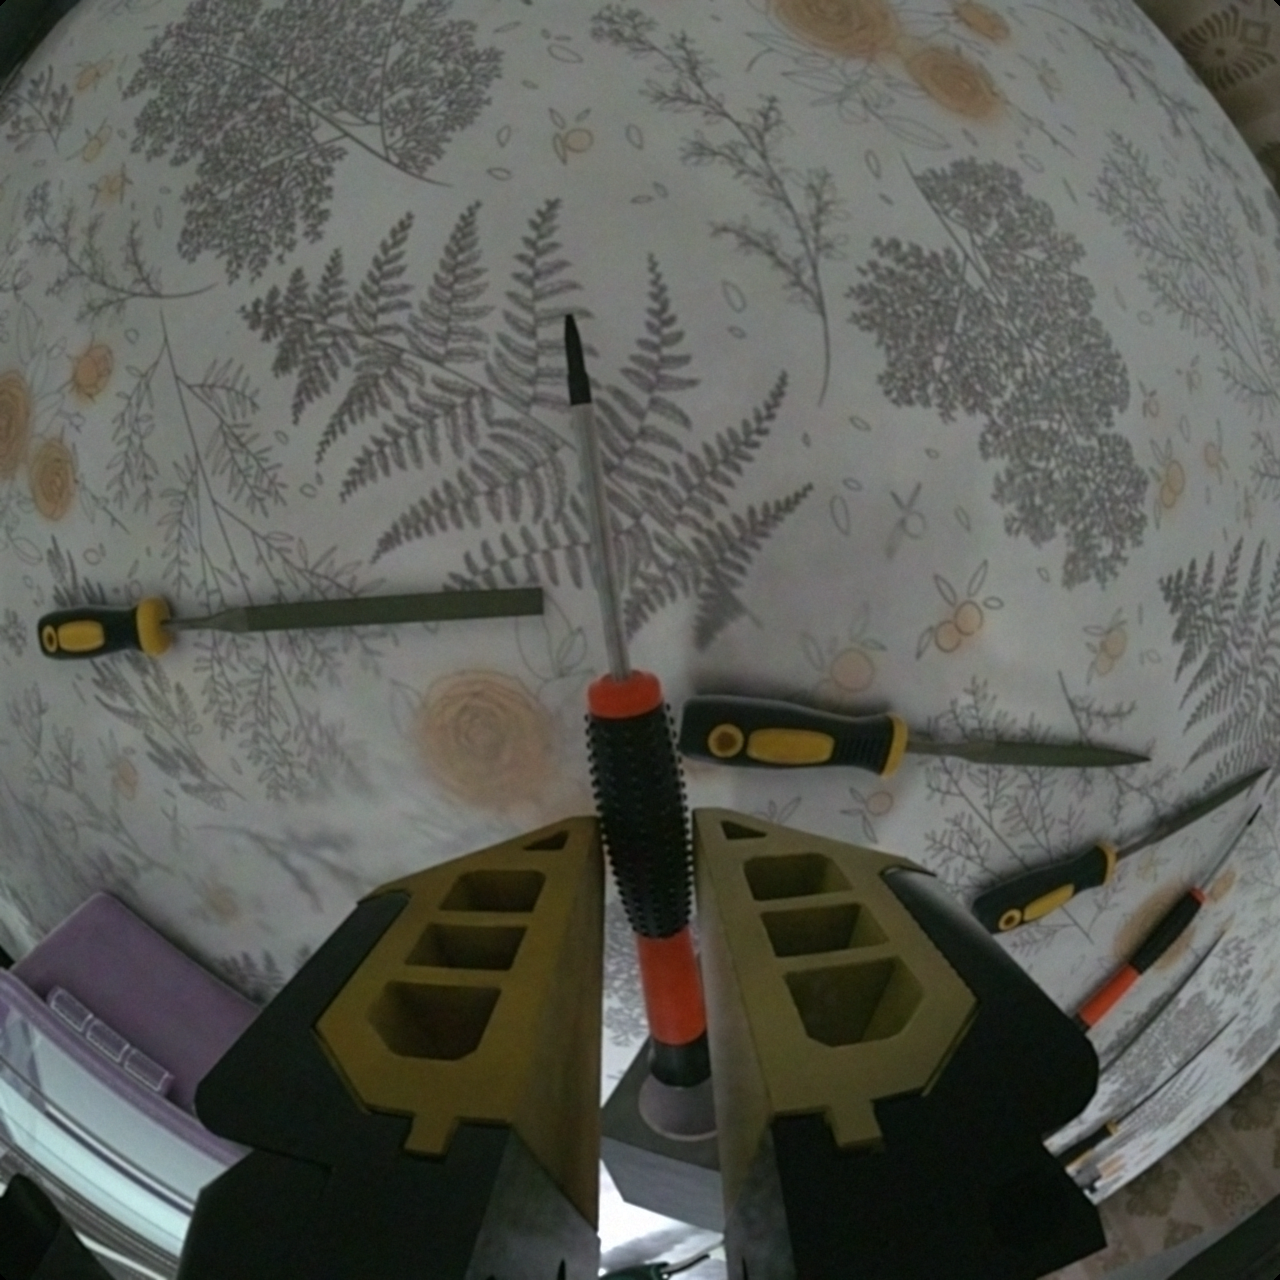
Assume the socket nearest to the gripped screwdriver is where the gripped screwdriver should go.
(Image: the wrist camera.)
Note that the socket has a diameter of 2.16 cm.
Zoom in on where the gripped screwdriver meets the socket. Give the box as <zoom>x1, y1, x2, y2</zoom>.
<zoom>500, 860, 860, 1220</zoom>
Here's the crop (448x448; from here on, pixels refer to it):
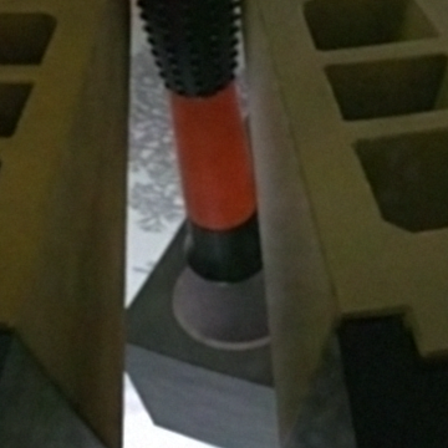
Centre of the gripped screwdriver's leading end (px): [229, 252]
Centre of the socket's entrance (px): [240, 293]
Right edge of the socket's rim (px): [301, 279]
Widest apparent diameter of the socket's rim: 124 px
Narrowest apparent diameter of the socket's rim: 95 px
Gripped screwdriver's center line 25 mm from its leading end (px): [215, 173]
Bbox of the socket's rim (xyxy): [179, 247, 303, 343]
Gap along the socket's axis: 2 mm
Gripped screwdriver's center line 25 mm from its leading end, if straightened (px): [209, 167]
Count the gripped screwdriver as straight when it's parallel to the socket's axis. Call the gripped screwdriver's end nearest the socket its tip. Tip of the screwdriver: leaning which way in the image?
Left
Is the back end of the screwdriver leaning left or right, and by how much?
Right, 1.6°
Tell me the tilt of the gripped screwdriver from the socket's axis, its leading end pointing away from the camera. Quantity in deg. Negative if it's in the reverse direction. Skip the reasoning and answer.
3.8
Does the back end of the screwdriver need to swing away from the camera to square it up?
Yes
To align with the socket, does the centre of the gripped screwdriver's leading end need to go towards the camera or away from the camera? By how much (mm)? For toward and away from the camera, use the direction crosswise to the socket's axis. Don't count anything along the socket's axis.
8 mm towards
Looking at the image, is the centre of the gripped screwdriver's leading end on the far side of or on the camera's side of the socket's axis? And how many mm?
8 mm to the far side
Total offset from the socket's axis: 8 mm
